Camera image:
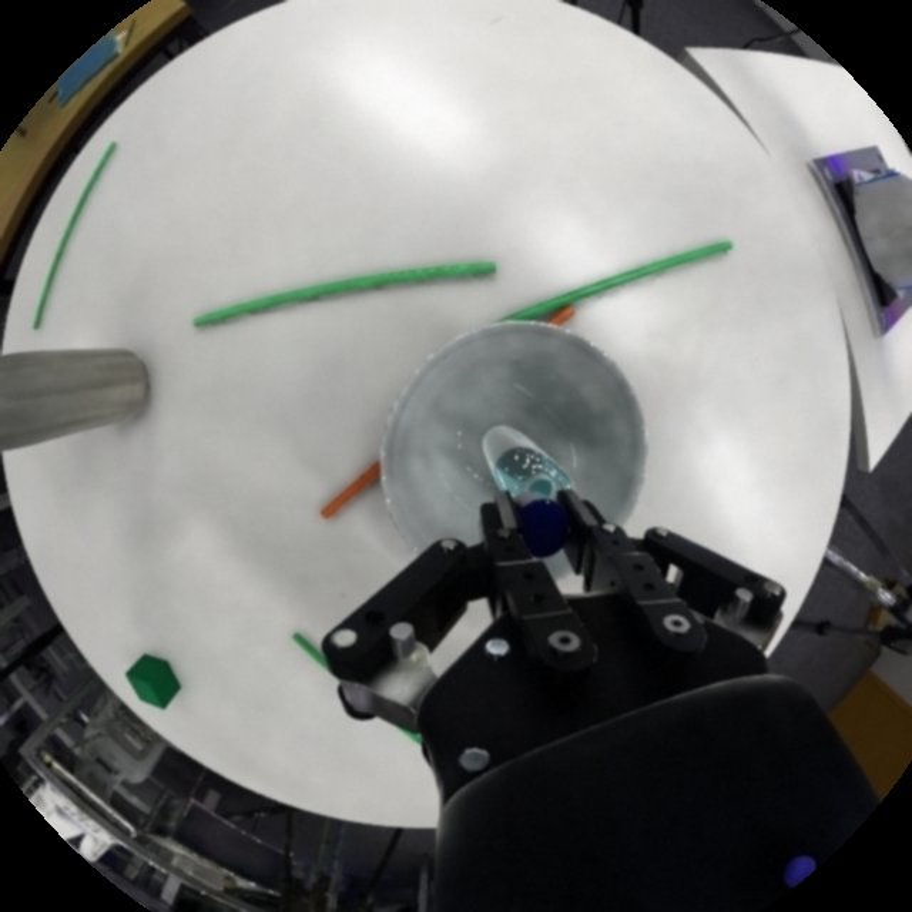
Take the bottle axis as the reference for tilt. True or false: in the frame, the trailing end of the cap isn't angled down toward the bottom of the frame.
True
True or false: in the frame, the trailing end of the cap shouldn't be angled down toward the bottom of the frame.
False
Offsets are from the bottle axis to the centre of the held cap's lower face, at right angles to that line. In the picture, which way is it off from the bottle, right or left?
left
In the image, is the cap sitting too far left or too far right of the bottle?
Left
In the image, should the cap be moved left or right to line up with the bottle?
Right
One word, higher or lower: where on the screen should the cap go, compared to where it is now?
higher
